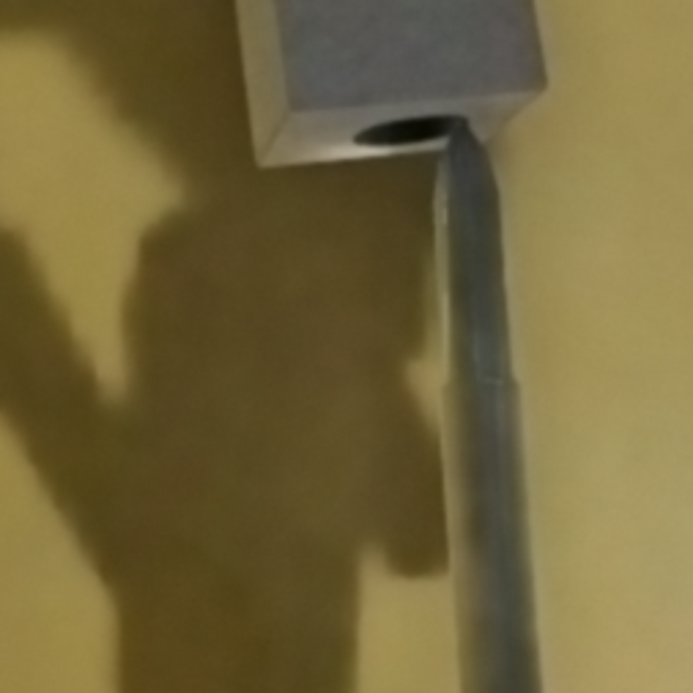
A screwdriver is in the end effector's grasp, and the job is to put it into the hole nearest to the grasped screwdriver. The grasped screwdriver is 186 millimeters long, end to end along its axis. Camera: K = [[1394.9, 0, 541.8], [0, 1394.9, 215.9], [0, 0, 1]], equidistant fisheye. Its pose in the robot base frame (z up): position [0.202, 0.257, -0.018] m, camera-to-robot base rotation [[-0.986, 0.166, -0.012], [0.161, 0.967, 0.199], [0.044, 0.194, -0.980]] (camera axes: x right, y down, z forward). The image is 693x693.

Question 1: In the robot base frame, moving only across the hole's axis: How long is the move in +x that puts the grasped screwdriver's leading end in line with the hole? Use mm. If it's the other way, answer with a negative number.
4
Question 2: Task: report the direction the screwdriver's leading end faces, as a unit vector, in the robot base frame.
[-0.09, -0.93, -0.36]
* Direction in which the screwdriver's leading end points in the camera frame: [-0.07, -0.98, 0.17]
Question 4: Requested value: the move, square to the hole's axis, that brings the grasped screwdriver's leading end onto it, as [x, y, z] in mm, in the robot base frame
[4.2, -0.2, 0.7]
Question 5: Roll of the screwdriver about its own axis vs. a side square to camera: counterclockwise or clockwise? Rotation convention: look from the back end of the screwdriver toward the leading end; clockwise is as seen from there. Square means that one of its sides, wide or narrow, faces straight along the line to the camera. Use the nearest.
Clockwise
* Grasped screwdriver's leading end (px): (461, 127)
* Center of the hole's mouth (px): (411, 131)
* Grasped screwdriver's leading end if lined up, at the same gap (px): (411, 133)
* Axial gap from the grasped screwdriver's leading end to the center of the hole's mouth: 0 mm
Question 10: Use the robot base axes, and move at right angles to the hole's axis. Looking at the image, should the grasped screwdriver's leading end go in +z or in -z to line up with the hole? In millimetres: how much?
+z, 1 mm
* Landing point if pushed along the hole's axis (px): (461, 124)
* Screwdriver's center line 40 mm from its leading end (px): (495, 609)
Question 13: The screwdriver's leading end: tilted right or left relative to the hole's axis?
Right
